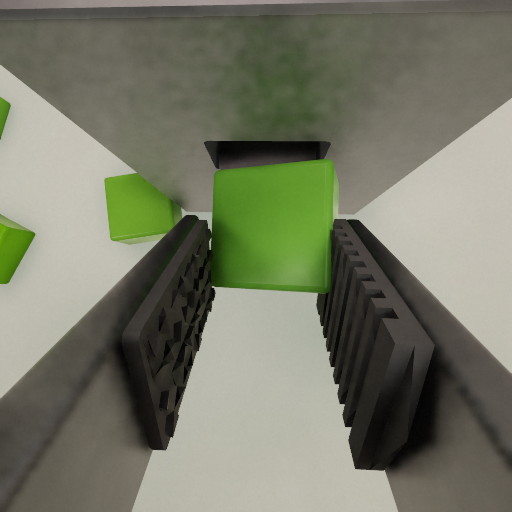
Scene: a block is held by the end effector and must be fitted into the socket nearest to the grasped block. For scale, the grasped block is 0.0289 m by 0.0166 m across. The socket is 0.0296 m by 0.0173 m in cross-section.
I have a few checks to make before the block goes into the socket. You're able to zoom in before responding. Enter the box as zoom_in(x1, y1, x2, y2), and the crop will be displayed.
zoom_in(160, 40, 420, 300)
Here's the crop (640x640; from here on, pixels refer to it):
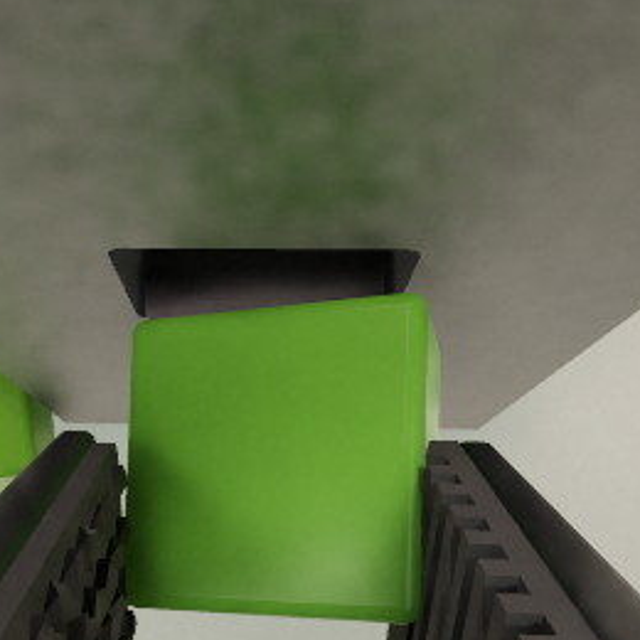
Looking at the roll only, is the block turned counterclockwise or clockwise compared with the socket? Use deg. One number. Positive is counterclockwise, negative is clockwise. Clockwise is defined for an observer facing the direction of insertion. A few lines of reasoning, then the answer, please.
Across its leading end, its midline runs from [165, 343] to [435, 319]
Matched to the socket, that would run from [152, 329] to [431, 334]
So it's rolled about 18° counterclockwise
Answer: +18
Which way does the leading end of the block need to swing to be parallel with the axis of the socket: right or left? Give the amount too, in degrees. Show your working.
Leading end at [290, 332]
20 mm back along its center line: [284, 524]
If it were straight, that would be at [286, 524]
The difference has a component of 1.4 px left
At about 9.85 px/mm, that's 1.4 / 9.85 = 0.1 mm
Its back end leans asin(0.1 / 20) = 0° that way
Answer: 0°
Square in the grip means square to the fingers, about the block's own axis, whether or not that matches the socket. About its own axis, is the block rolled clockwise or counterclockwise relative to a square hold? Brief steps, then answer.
Across its leading end, its midline runs from [165, 343] to [435, 319]
Square in the fingers, that would run from [152, 329] to [431, 335]
So it's rolled about 19° counterclockwise
Answer: counterclockwise
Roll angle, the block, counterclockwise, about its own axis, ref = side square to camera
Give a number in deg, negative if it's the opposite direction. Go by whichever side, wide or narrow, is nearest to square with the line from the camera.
+17
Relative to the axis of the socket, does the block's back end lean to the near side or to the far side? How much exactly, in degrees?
far side, 1°
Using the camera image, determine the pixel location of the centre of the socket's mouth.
[263, 288]
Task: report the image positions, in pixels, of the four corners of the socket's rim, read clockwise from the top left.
[104, 248], [423, 249], [390, 321], [139, 318]
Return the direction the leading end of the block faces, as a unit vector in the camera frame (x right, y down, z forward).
[0.03, -1.00, 0.05]
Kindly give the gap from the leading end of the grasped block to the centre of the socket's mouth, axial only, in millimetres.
4.9 mm
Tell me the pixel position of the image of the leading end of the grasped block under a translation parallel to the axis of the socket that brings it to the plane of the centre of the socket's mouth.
[291, 286]
